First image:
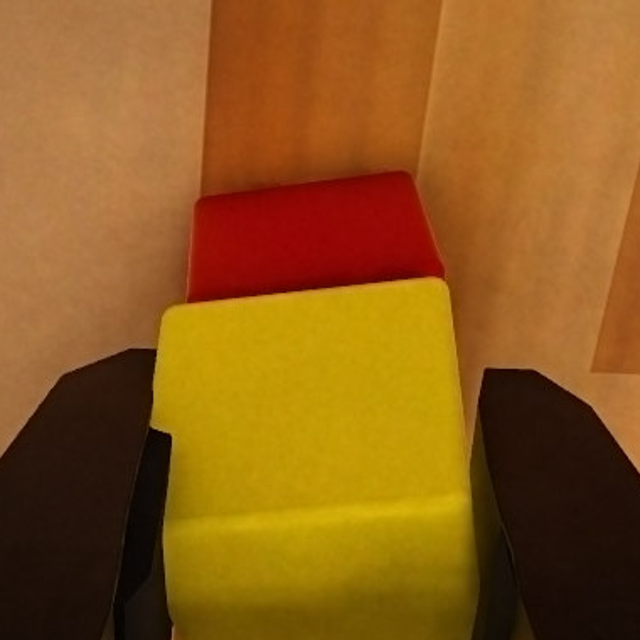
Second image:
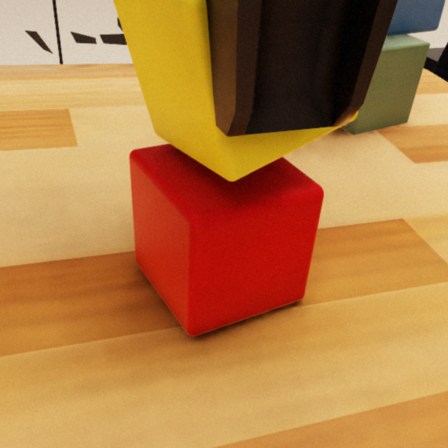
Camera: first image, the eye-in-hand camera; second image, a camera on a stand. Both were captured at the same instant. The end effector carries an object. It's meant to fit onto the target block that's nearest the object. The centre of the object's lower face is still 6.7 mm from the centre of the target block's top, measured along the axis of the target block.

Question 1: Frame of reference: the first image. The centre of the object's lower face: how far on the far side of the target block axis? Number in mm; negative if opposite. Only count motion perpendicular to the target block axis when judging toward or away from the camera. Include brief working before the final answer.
The first image: leading end at (323, 379), target block at (329, 390)
The second image: leading end at (252, 129), target block at (225, 166)
Let g be the gap along the axis, d the offset away from the first image's camera, and s the offset to the right in the first image
s ≈ -0.5 mm
In the first image it looks -1.3 mm out along the axis: 0.56 g + 0.83 d = -1.3
In the second image it looks 7.6 mm out along the axis: 0.89 g - 0.24 d - 0.38 s = 7.6
Solving: g = 6.7 mm, d = -6.1 mm
So: -6.1
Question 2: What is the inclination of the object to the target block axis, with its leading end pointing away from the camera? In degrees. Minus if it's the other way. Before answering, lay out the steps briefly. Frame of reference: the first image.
If it were straight, the object would be seen about 34° from end-on
It's seen about 48° from end-on
Its rear end leans 48 - 34 = 14° farther from the camera, so its leading end points closer to the camera
So: -14
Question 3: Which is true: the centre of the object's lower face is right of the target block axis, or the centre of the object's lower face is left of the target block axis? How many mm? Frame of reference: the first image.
0.5 mm left
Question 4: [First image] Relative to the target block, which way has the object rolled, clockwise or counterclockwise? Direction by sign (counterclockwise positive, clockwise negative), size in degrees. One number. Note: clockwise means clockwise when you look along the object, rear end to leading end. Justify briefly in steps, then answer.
Across its leading end, its midline runs from (192, 393) to (457, 365)
Matched to the target block, that would run from (191, 389) to (458, 370)
So it's rolled about 3° counterclockwise
So: 3
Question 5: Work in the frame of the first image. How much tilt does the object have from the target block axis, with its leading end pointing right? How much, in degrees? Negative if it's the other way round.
6
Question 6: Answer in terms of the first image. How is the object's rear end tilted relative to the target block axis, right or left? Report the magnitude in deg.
6° left
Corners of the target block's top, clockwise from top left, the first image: (184, 301), (445, 266), (460, 471), (223, 504)
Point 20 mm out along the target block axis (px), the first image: (345, 497)
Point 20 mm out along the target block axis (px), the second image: (231, 62)
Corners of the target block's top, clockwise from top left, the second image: (126, 147), (249, 127), (328, 187), (192, 219)
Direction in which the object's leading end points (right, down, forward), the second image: [0.17, 0.73, 0.67]
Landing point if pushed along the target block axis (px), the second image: (249, 160)
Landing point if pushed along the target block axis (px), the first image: (319, 348)
